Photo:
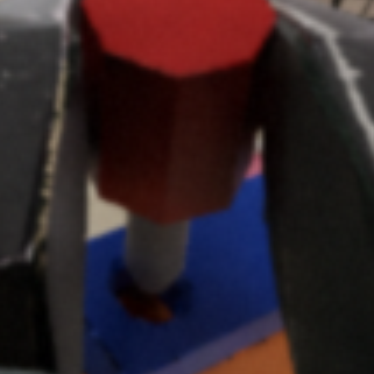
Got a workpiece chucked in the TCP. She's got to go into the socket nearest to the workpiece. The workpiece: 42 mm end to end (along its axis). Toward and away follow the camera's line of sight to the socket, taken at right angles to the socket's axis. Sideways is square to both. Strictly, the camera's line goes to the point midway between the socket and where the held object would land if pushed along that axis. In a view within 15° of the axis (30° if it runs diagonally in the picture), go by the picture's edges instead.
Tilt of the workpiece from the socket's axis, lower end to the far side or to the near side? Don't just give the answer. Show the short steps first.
Lower end at [152, 278]
30 mm back along its center line: [170, 98]
If it were straight, that would be at [230, 89]
The difference has a component of 26.2 px to the near side
At about 6.03 px/mm, that's 26.2 / 6.03 = 4.3 mm
Its back end leans asin(4.3 / 30) = 8° that way, so its lower end points to the far side
Answer: far side
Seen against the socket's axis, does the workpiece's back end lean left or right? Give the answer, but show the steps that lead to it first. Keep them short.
Lower end at [152, 278]
30 mm back along its center line: [170, 98]
If it were straight, that would be at [230, 89]
The difference has a component of 51.2 px left
At about 10.07 px/mm, that's 51.2 / 10.07 = 5.1 mm
Its back end leans asin(5.1 / 30) = 10° that way, so its lower end points right
Answer: left
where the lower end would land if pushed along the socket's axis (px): [149, 286]
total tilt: 13°
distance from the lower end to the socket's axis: 0.2 mm
